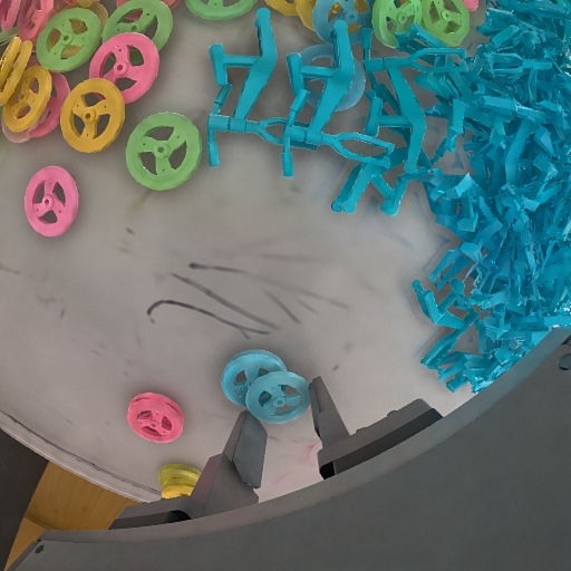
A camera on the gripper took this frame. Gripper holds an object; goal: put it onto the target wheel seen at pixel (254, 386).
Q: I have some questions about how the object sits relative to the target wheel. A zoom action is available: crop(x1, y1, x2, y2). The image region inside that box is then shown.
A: crop(180, 290, 360, 470)
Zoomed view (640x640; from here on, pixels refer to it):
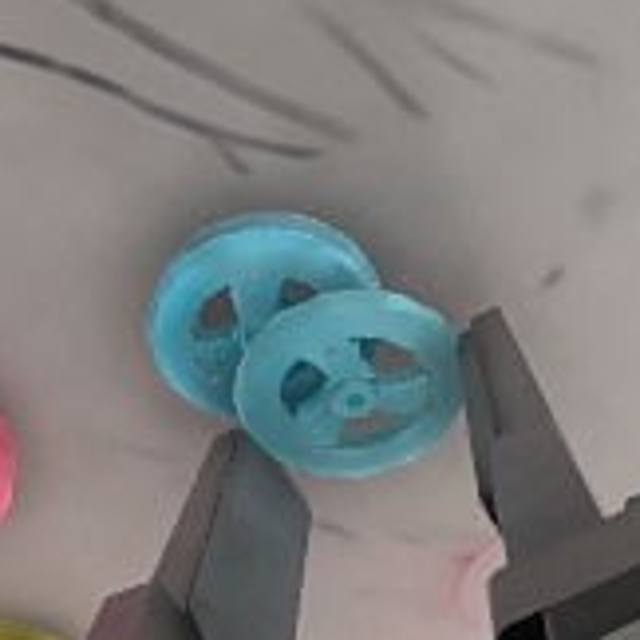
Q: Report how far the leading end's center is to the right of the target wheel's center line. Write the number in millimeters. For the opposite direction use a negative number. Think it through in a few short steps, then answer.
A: Leading end at (351, 376), target wheel at (266, 342)
Gap along the axis ≈ 0.7 mm
Pushed straight on, it lands at (350, 372)
Its miss has a component of 78.6 px to the right
Scale that way ≈ 7.68 px/mm
Offset = 78.6 / 7.68 = 10.2 mm
Answer: 10.2
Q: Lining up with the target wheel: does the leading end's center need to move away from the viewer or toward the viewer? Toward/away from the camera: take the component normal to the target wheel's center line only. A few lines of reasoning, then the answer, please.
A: Leading end at (351, 376), target wheel at (266, 342)
Gap along the axis ≈ 0.7 mm
Pushed straight on, it lands at (350, 372)
Its miss has a component of 41.2 px away from the viewer
Scale that way ≈ 5.8 px/mm
Offset = 41.2 / 5.8 = 7.1 mm
Answer: toward
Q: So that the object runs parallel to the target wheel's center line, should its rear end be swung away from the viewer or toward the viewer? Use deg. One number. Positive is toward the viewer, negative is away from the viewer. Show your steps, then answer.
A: Leading end at (351, 376)
10 mm back along its center line: (360, 427)
If it were straight, that would be at (361, 427)
The difference has a component of 0.5 px toward the viewer
At about 5.65 px/mm, that's 0.5 / 5.65 = 0.1 mm
Its rear end leans asin(0.1 / 10) = 1° that way, so its leading end points away from the viewer
Answer: -1
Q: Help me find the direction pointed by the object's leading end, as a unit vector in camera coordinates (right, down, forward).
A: [-0.14, -0.32, 0.94]
